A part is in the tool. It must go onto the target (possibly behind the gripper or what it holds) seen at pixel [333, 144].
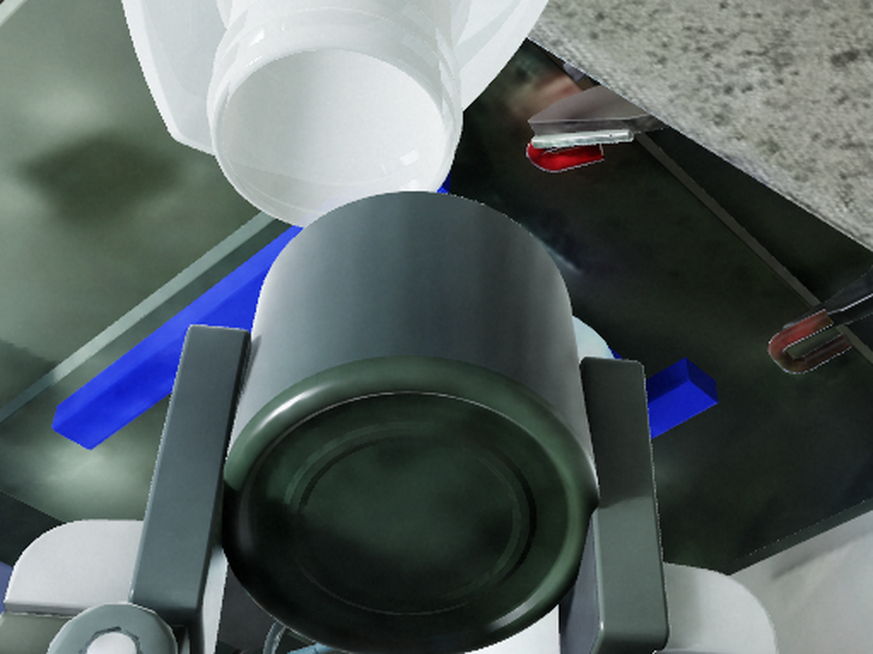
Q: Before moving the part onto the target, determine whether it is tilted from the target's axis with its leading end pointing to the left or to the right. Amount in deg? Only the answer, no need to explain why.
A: right, 1°
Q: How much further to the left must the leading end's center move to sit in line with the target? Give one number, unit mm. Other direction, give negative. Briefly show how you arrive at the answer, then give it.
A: Leading end at (415, 328), target at (333, 144)
Gap along the axis ≈ 26.8 mm
Pushed straight on, it lands at (416, 194)
Its miss has a component of 85.5 px to the right
Scale that way ≈ 6.99 px/mm
Offset = 85.5 / 6.99 = 12.2 mm
=> +12.2
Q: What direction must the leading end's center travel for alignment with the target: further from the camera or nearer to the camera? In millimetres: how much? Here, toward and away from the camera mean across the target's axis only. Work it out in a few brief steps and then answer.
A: Leading end at (415, 328), target at (333, 144)
Gap along the axis ≈ 26.8 mm
Pushed straight on, it lands at (416, 194)
Its miss has a component of 46.1 px further from the camera
Scale that way ≈ 5.35 px/mm
Offset = 46.1 / 5.35 = 8.6 mm
=> nearer, 8.6 mm
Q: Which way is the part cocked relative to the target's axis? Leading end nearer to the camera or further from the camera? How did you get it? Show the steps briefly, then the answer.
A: If it were straight, the part would be seen about 47° from end-on
It's seen about 32° from end-on
Its tail end leans 47 - 32 = 15° nearer to the camera, so its leading end points further from the camera
=> further
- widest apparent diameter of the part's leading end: 314 px
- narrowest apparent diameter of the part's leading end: 262 px
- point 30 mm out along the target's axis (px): (321, 295)
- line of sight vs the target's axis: 39°
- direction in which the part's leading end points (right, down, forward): [-0.02, -0.51, 0.86]
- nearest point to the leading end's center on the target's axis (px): (322, 277)
